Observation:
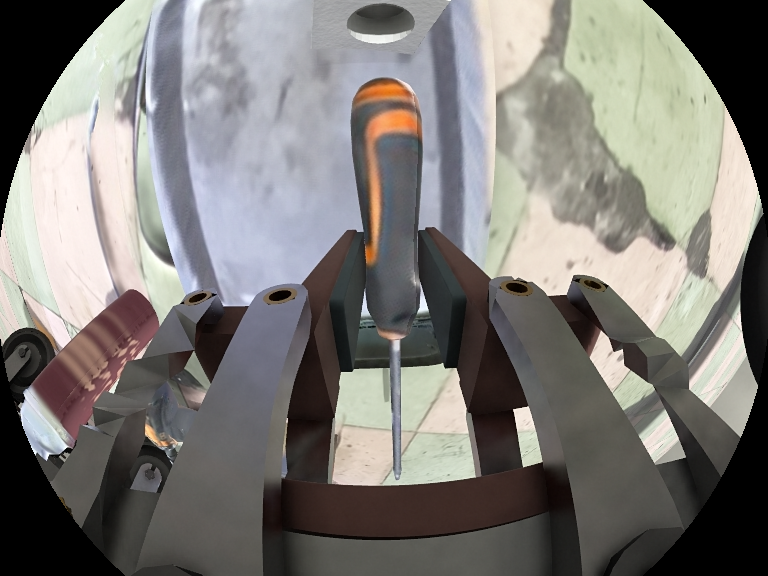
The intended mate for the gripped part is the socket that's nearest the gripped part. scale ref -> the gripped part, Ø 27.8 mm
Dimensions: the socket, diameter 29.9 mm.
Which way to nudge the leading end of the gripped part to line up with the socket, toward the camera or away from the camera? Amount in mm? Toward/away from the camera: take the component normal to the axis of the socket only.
Toward, 0.6 mm

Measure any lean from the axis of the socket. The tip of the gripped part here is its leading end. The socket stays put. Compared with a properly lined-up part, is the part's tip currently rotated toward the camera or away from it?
The tip is rotated 6° toward the camera.

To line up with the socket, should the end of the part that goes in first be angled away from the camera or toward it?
away

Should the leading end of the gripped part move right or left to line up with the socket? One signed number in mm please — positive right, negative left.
0.3

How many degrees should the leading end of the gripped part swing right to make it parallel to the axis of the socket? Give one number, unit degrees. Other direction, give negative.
-1

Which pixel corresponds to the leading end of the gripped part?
[384, 81]

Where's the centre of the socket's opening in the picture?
[380, 24]

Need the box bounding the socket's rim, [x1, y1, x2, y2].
[346, 3, 414, 43]

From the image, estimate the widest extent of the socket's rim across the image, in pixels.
69 px

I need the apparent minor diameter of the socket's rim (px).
40 px

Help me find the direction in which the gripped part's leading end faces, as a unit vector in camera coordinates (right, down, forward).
[-0.04, -0.95, -0.32]

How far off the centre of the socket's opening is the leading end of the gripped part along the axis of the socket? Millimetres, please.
34.1 mm

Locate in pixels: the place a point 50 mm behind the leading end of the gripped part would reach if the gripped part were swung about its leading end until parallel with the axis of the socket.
[391, 197]

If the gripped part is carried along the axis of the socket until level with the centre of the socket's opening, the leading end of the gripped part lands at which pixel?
[380, 25]

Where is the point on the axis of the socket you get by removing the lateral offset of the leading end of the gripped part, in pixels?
[384, 81]
